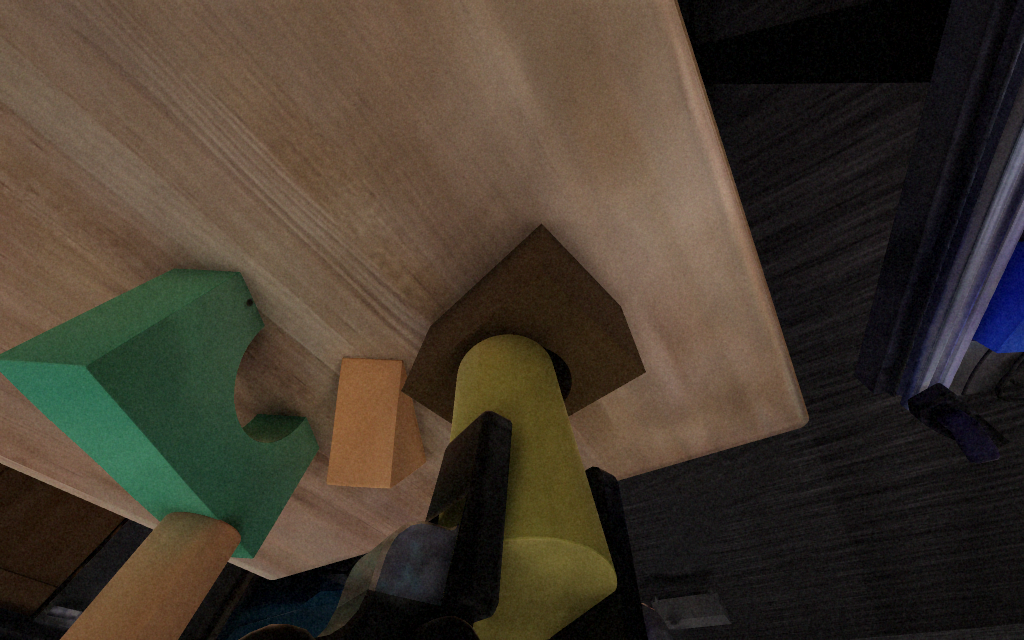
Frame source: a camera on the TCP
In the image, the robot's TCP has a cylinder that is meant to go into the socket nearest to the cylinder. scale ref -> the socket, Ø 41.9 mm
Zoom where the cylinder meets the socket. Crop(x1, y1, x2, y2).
crop(190, 90, 740, 640)
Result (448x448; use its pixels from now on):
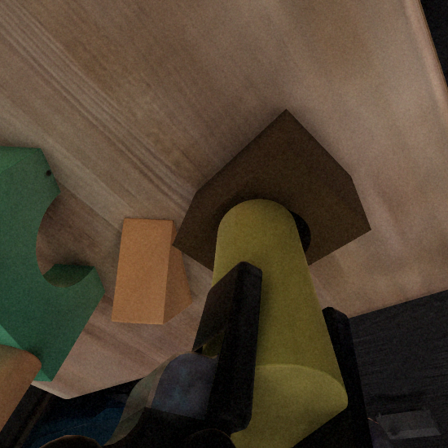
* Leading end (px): (257, 233)
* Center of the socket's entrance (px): (270, 238)
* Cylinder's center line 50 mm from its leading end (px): (264, 322)
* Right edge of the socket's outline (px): (311, 242)
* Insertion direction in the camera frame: [0.06, -0.56, 0.83]
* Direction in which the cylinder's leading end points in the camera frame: [-0.06, -0.43, 0.90]
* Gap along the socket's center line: 5.3 mm
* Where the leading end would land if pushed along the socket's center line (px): (257, 226)

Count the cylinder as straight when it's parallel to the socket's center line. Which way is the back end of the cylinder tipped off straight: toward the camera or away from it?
The back end is tipped toward the camera.

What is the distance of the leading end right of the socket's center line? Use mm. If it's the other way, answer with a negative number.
-7.0

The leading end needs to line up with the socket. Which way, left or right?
Right

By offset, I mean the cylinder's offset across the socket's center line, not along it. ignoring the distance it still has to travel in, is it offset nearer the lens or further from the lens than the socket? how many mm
nearer the lens, 8.0 mm
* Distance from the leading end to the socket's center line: 10.7 mm
